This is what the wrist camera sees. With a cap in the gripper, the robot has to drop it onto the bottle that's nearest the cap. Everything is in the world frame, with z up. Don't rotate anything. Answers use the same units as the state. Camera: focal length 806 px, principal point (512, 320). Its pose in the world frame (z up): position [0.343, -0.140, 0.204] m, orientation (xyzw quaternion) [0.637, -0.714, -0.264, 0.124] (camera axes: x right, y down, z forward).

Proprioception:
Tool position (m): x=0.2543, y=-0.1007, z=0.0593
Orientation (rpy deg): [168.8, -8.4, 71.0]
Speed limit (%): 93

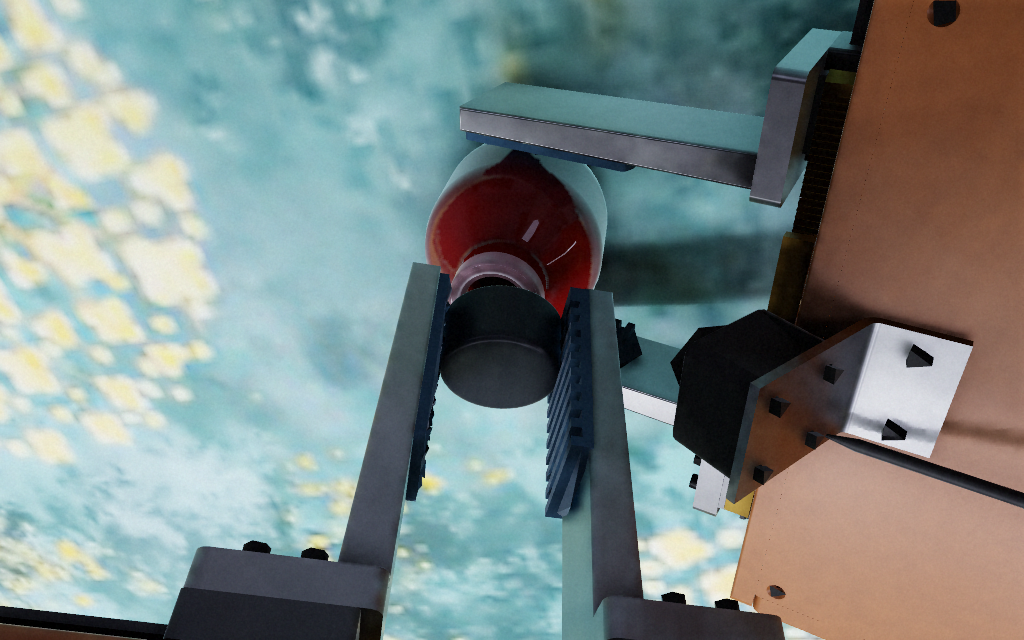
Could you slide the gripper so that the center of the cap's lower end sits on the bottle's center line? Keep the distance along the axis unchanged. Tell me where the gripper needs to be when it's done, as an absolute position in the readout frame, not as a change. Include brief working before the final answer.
Now at x=0.2543, y=-0.1007, z=0.0593
Move by x=0.0006, y=0.0031, z=0.0000
x: 0.2543 + 0.0006 = 0.2549
y: -0.1007 + 0.0031 = -0.0976
z: 0.0593 + 0.0000 = 0.0593
So: x=0.2549, y=-0.0976, z=0.0593
